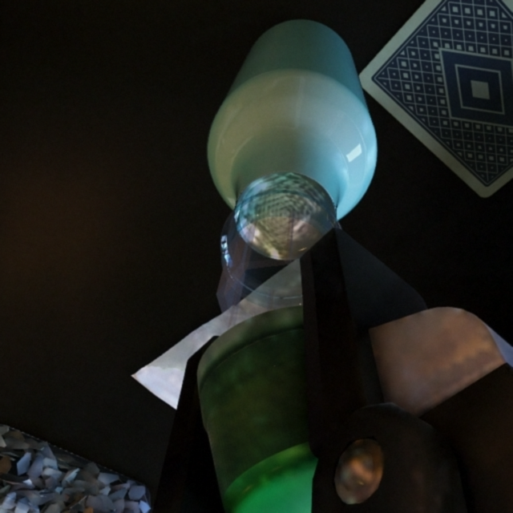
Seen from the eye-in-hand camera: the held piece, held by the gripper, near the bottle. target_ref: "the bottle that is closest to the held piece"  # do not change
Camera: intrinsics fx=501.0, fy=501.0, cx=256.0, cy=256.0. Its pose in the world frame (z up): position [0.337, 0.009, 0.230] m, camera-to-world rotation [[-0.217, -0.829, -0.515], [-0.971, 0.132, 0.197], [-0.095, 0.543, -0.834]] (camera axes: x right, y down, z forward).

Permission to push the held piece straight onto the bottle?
No. Tilt the held piece's tail end 19° left and 11° to the near side, pivoting on its leading end. Then push it straight on.

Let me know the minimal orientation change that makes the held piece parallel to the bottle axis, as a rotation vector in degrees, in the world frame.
[-16, 15, 0]

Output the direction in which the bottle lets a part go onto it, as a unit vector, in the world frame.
[0.00, 0.00, -1.00]

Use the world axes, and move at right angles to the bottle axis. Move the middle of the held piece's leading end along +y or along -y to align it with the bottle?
+y

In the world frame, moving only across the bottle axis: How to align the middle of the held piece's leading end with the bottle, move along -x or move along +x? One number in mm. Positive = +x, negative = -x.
1.3

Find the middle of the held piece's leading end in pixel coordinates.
(280, 359)

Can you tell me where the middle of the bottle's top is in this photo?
(276, 306)

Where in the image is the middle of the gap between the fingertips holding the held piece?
(297, 322)

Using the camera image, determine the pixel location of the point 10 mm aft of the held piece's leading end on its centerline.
(298, 419)

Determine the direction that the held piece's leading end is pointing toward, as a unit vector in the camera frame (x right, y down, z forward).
[-0.23, -0.68, 0.69]

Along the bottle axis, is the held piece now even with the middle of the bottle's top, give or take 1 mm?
No

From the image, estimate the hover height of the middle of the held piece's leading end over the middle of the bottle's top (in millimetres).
11.5 mm

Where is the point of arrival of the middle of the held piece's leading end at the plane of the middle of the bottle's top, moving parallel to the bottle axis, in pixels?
(283, 311)

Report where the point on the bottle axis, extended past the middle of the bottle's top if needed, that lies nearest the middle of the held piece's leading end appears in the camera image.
(271, 354)

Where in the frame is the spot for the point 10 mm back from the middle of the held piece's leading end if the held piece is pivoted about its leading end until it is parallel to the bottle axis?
(275, 412)
